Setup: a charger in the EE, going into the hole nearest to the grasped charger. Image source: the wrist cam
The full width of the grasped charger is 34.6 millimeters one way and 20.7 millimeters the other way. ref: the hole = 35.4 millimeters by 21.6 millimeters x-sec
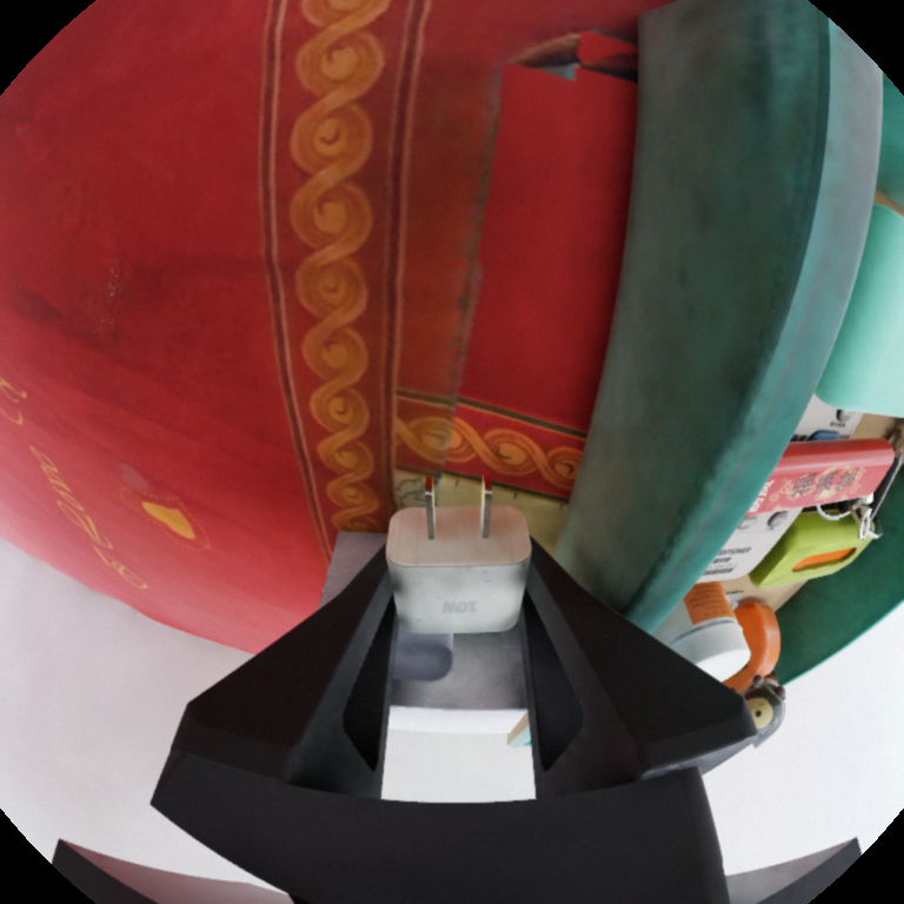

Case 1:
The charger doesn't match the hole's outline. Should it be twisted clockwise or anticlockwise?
clockwise
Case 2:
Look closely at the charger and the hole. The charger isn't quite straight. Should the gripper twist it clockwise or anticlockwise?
clockwise
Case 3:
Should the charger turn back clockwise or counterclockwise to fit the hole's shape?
clockwise
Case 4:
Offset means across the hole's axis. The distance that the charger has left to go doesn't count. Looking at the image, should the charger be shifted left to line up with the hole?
Yes
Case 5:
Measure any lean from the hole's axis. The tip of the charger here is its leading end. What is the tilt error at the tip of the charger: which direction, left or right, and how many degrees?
Left, 2°
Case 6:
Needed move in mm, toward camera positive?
6.6 mm
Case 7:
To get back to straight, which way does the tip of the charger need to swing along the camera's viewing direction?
Away from the camera
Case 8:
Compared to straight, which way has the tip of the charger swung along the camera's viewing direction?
Toward the camera
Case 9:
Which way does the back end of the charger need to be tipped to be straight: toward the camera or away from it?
The back end needs to be tipped toward the camera.
